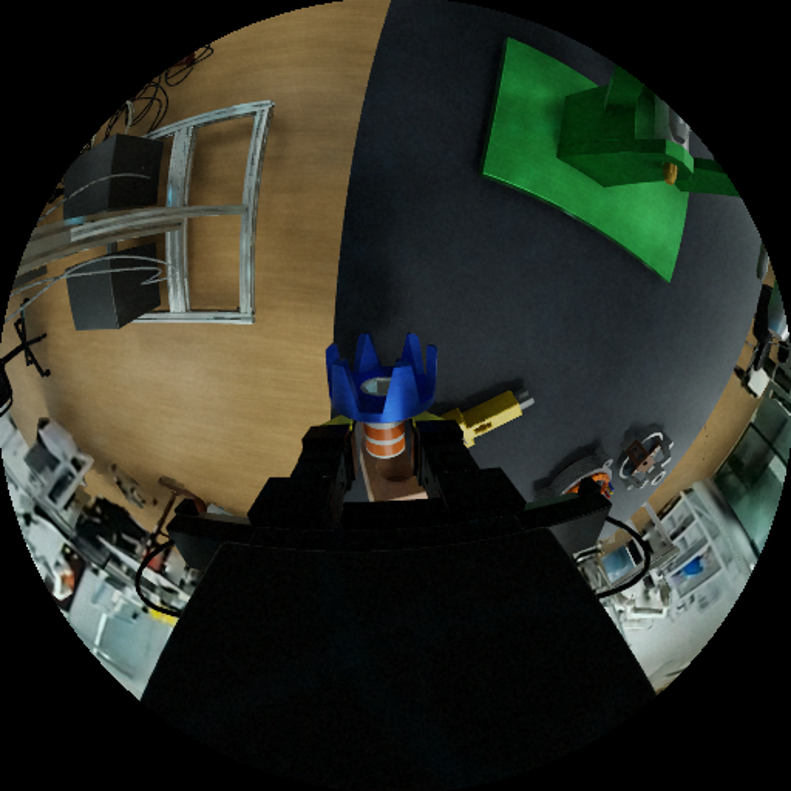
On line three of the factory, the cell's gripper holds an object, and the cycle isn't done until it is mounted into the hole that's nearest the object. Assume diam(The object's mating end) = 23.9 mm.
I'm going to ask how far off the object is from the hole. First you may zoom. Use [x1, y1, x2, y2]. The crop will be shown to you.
[270, 320, 470, 520]
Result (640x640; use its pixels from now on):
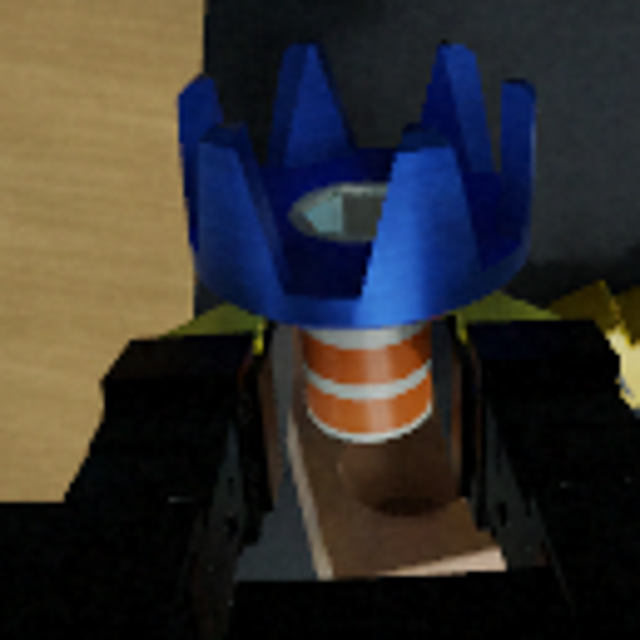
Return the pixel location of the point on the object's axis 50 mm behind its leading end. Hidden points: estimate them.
(356, 161)
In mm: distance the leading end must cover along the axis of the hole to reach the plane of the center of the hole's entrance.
21.0 mm
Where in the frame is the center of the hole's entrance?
(406, 465)
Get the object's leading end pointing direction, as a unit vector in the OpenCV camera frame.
[0.02, 0.89, 0.46]
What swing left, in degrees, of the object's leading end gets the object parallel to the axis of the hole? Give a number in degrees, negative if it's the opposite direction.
0
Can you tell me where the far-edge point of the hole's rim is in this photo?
(404, 418)
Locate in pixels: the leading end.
(369, 402)
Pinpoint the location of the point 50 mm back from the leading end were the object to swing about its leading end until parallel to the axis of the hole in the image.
(358, 175)
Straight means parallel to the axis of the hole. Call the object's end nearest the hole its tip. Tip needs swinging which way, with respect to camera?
Away from the camera.
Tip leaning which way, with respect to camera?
Toward the camera.
